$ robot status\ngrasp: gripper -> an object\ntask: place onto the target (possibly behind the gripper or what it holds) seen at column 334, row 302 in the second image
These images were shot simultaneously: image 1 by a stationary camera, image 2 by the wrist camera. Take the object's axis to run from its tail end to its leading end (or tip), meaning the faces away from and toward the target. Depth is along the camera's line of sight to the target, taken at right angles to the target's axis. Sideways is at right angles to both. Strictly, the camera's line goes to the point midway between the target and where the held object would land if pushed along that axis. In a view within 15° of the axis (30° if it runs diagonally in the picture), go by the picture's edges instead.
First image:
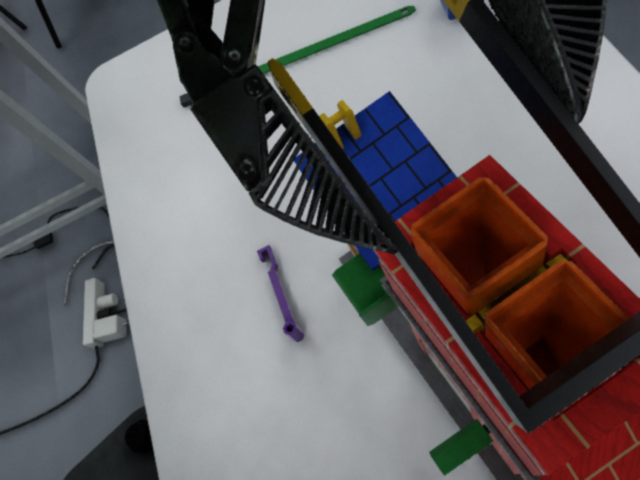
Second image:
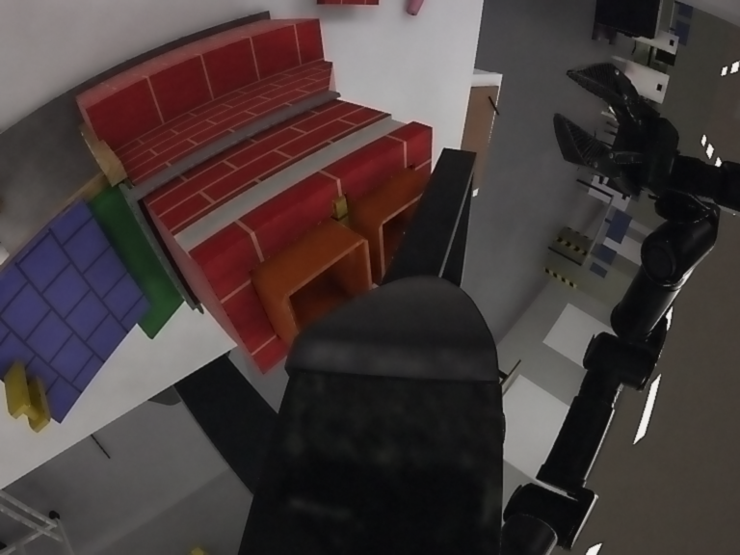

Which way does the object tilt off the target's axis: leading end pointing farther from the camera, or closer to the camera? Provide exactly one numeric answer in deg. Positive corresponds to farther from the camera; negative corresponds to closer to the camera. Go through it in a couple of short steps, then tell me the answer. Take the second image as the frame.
If it were straight, the object would be seen about 69° from end-on
It's seen about 78° from end-on
Its tail end leans 78 - 69 = 9° farther from the camera, so its leading end points closer to the camera
=> -9
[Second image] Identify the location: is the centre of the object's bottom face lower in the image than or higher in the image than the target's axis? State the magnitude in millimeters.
3.6 mm lower
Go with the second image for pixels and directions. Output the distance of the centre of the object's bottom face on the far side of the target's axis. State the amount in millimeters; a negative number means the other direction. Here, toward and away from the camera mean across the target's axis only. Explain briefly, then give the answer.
The second image: leading end at (388,356), target at (334,302)
The first image: leading end at (471,185), target at (476,234)
Let g be the gap along the axis, d the offset away from the second image's camera, and s the offset downward in the second image
s ≈ 3.6 mm
In the second image it looks 25.6 mm out along the axis: 0.84 g + 0.54 d - 0.01 s = 25.6
In the first image it looks 18.2 mm out along the axis: 0.41 g - 0.79 d + 0.46 s = 18.2
Solving: g = 33.0 mm, d = -3.8 mm
=> -3.8
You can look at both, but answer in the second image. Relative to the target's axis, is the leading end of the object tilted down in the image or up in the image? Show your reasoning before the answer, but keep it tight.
Leading end at (388,356)
10 mm back along its center line: (416,363)
If it were straight, that would be at (410,373)
The difference has a component of 11.1 px up in the image
At about 3.0 px/mm, that's 11.1 / 3.0 = 3.7 mm
Its tail end leans asin(3.7 / 10) = 22° that way, so its leading end points down in the image
=> down
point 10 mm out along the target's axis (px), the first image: (475,224)
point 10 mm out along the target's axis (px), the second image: (352,316)
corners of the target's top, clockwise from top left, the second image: (278,300), (368,233), (374,304), (304,364)
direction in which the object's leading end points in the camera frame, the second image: [-0.93, -0.20, 0.30]
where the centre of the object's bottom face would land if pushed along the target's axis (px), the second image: (324,306)
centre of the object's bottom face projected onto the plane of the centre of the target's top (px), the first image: (473,222)
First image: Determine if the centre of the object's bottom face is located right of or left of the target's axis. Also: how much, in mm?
1.1 mm left
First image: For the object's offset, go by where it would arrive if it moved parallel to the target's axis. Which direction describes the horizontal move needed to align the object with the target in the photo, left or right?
Right
